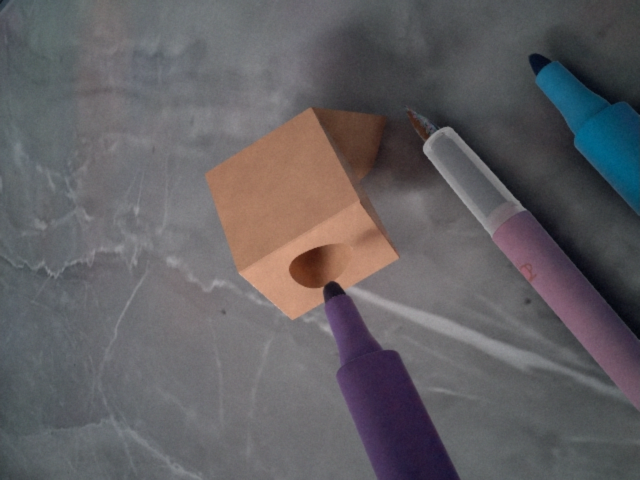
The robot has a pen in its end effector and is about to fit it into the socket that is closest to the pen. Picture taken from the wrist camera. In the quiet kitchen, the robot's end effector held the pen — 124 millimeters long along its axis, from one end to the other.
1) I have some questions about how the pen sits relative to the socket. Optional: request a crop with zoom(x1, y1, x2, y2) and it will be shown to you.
zoom(140, 160, 460, 480)
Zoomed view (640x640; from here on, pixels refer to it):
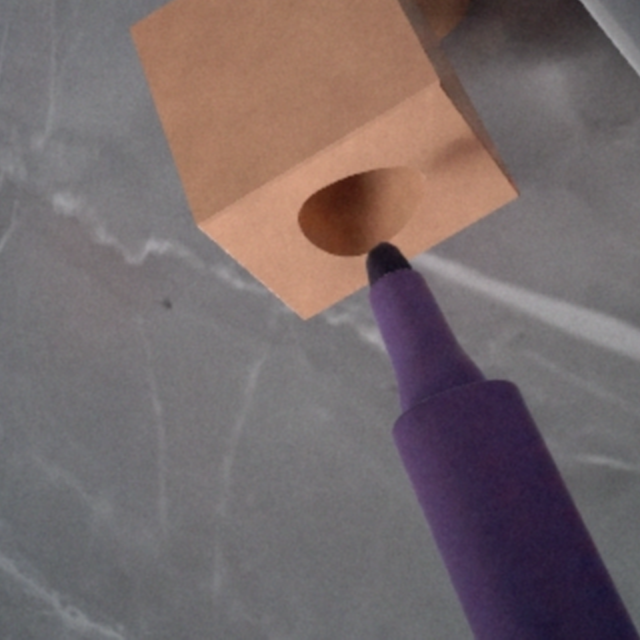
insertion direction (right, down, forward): [-0.32, -0.72, 0.62]
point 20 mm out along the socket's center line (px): (415, 332)
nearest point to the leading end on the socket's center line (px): (386, 265)
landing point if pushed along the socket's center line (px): (354, 188)
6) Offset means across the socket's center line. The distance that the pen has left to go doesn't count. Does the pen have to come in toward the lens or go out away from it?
out
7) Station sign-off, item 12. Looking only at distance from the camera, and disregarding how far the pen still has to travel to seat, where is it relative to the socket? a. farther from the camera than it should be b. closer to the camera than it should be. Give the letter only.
b
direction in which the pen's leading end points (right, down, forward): [-0.33, -0.72, 0.62]
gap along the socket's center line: 9 mm
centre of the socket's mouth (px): (362, 211)
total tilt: 0 degrees
